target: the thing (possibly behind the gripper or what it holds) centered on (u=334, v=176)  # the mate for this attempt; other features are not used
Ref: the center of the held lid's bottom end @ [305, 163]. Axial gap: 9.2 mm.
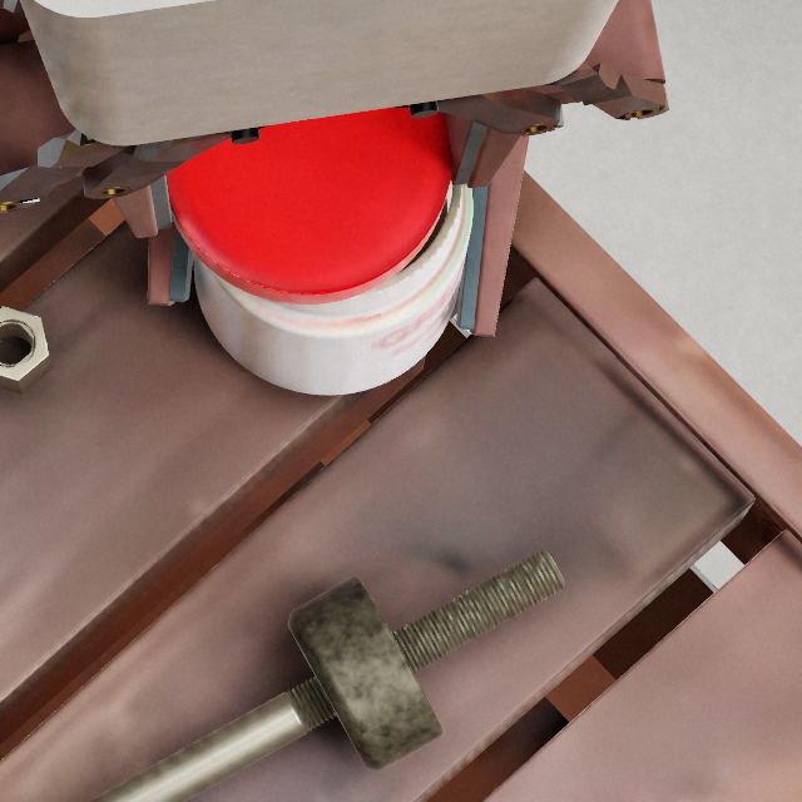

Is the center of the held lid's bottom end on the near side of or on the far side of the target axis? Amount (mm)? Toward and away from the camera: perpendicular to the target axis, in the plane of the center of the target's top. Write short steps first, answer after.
Leading end at [305, 163], target at [334, 176]
Gap along the axis ≈ 9.2 mm
Pushed straight on, it lands at [304, 180]
Its miss has a component of 6.0 px to the near side
Scale that way ≈ 4.76 px/mm
Offset = 6.0 / 4.76 = 1.3 mm
Final answer: near side, 1.3 mm
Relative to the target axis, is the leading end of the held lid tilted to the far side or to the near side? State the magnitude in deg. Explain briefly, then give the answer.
If it were straight, the held lid would be seen about 21° from end-on
It's seen about 13° from end-on
Its rear end leans 21 - 13 = 8° to the near side, so its leading end points to the far side
Final answer: far side, 8 degrees
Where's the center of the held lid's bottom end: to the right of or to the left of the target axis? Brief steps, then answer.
Leading end at [305, 163], target at [334, 176]
Gap along the axis ≈ 9.2 mm
Pushed straight on, it lands at [304, 180]
Its miss has a component of 29.2 px left
Scale that way ≈ 5.08 px/mm
Offset = 29.2 / 5.08 = 5.7 mm
Final answer: left
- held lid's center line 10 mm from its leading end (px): [306, 151]
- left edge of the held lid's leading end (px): [161, 152]
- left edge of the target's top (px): [204, 166]
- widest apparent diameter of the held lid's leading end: 289 px
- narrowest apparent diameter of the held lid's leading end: 281 px
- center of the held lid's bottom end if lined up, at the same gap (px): [335, 159]
